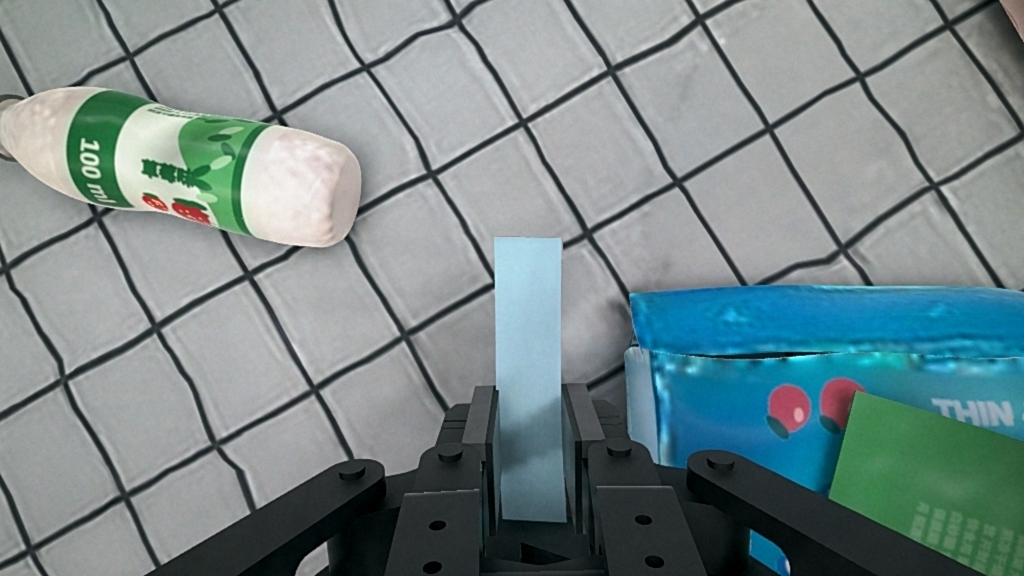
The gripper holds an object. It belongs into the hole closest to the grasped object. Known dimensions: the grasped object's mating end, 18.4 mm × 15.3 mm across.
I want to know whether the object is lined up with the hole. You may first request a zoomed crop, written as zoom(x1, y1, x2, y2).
zoom(380, 276, 680, 576)
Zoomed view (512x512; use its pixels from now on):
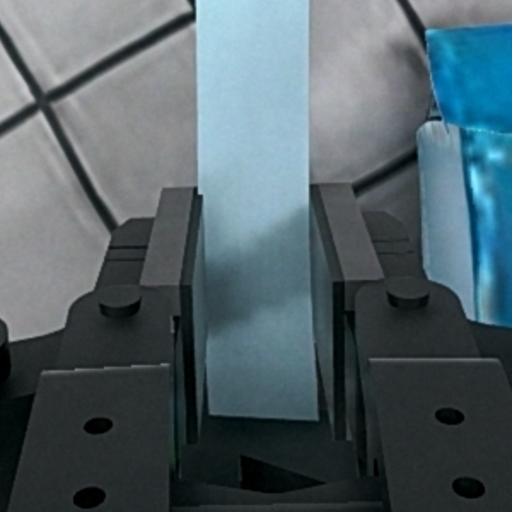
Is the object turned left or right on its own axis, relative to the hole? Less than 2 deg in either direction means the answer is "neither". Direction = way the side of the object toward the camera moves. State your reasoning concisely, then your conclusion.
Across its leading end, its midline runs from (211, 387) to (319, 392)
Matched to the hole, that would run from (211, 390) to (319, 389)
So it's rolled about 6° left
Answer: Left
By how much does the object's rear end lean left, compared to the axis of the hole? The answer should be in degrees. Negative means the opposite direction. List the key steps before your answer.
Leading end at (265, 389)
50 mm back along its center line: (258, 97)
If it were straight, that would be at (253, 95)
The difference has a component of 5.3 px right
At about 6.45 px/mm, that's 5.3 / 6.45 = 0.8 mm
Its rear end leans asin(0.8 / 50) = 1° that way, so its leading end points left
Answer: -1
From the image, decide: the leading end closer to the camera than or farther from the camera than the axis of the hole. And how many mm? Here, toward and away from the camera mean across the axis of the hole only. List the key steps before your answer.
Leading end at (265, 389), hole at (265, 383)
Gap along the axis ≈ 1.4 mm
Pushed straight in, it lands at (265, 397)
Its miss has a component of 14.2 px closer to the camera
Scale that way ≈ 3.33 px/mm
Offset = 14.2 / 3.33 = 4.3 mm
Answer: 4.3 mm closer
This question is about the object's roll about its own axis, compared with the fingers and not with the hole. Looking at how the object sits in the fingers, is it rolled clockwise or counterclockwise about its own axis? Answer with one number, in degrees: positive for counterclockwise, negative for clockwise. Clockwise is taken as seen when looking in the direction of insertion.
-7
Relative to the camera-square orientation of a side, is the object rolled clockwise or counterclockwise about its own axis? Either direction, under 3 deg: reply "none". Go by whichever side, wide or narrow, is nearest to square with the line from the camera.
Clockwise
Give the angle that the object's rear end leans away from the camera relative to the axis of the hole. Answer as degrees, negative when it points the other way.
-1
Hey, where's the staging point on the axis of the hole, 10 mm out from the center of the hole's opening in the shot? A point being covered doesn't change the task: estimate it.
(263, 328)
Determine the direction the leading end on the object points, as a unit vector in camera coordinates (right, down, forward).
[0.03, 0.98, 0.20]
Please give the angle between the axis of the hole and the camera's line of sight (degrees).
59
